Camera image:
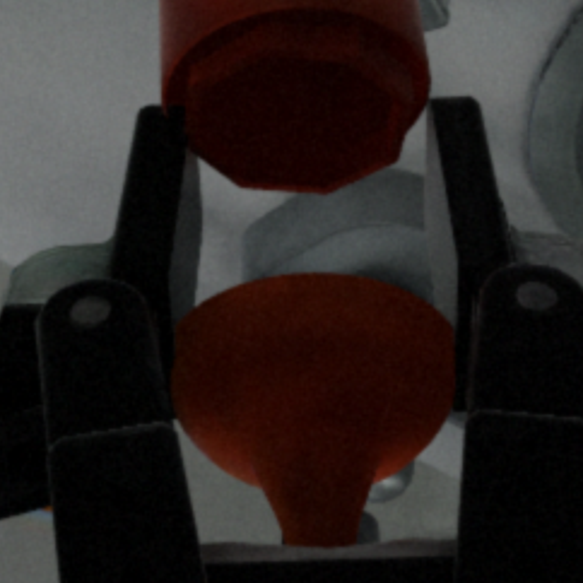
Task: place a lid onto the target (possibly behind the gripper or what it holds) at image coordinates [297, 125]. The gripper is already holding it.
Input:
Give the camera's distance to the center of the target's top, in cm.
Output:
18.9 cm

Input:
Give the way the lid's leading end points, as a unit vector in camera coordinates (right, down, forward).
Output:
[0.00, -0.69, 0.72]

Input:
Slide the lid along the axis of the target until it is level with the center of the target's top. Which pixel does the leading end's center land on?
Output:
[310, 179]

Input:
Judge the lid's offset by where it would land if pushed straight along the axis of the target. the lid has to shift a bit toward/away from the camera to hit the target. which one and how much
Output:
toward, 11.1 mm

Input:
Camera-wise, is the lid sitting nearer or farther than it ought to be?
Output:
farther

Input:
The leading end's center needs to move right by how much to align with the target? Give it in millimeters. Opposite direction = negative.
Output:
-1.7

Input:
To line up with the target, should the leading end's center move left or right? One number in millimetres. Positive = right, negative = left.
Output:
-1.7

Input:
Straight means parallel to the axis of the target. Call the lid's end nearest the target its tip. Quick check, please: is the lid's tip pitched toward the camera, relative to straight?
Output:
No
